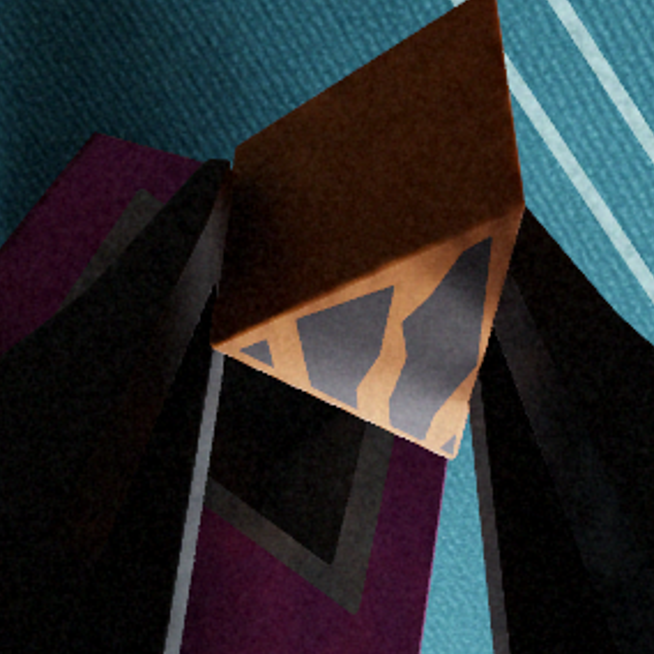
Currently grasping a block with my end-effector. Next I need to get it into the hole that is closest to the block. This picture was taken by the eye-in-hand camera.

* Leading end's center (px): (341, 303)
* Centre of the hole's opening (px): (238, 380)
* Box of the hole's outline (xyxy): [66, 221, 374, 567]
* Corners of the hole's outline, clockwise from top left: (158, 221), (374, 389), (331, 567), (66, 370)
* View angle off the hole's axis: 41°

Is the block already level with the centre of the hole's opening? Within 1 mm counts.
No
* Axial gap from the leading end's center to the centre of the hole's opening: 19.9 mm
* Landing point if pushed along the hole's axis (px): (256, 367)

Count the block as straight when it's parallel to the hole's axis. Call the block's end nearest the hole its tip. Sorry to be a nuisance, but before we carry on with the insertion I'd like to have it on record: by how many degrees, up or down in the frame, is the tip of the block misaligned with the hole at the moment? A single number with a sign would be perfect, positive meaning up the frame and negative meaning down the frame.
+10°

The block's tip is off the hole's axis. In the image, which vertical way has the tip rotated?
Up

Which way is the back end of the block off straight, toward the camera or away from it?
Away from the camera, by 2°.

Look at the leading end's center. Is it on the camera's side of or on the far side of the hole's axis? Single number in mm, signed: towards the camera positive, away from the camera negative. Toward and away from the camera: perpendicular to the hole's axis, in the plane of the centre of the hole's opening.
-4.1

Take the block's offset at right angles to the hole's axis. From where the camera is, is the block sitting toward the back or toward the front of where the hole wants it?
back

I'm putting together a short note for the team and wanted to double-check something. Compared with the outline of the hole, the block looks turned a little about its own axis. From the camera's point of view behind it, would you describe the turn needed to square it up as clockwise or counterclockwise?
Clockwise

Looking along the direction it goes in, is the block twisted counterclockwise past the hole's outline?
Yes.
